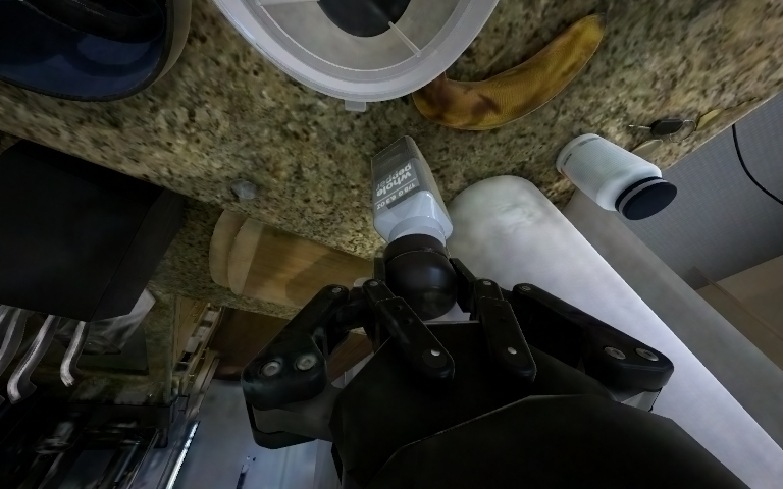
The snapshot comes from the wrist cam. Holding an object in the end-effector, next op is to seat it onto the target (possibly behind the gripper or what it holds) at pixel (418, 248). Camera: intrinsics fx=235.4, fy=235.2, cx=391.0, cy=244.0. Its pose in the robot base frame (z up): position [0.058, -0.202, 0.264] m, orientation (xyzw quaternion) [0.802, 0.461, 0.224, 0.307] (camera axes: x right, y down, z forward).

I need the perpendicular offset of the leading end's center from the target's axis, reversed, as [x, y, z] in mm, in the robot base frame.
[-1.8, 5.4, 0.0]
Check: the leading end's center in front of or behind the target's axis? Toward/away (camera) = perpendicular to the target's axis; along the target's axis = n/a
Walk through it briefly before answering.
Leading end at (413, 255), target at (418, 248)
Gap along the axis ≈ 3.6 mm
Pushed straight on, it lands at (413, 252)
Its miss has a component of 2.9 px away from the viewer
Scale that way ≈ 0.9 px/mm
Offset = 2.9 / 0.9 = 3.2 mm
Answer: behind
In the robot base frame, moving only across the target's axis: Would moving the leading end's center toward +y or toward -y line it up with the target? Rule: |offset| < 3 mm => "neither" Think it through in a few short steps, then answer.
Move to the right ≈ 4.7 mm, along [0.28, 0.96, 0.00]
Move away from the viewer ≈ -3.2 mm, along [0.96, -0.28, 0.00]
y: 4.7 × 0.96 + -3.2 × -0.28 = 5.4 mm
Answer: +y
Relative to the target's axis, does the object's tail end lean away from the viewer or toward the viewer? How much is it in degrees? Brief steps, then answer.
If it were straight, the object would be seen about 48° from end-on
It's seen about 51° from end-on
Its tail end leans 51 - 48 = 3° away from the viewer, so its leading end points toward the viewer
Answer: away, 3°
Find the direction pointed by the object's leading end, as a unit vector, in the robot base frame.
[-0.03, 0.04, -1.00]
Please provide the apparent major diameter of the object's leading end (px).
63 px
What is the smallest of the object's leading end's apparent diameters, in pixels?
40 px
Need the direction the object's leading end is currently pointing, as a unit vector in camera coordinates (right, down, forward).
[-0.06, -0.73, 0.68]
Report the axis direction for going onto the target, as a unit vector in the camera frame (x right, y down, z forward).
[-0.08, -0.70, 0.71]
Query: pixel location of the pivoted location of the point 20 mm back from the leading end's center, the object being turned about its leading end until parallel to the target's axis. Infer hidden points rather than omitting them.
(417, 276)
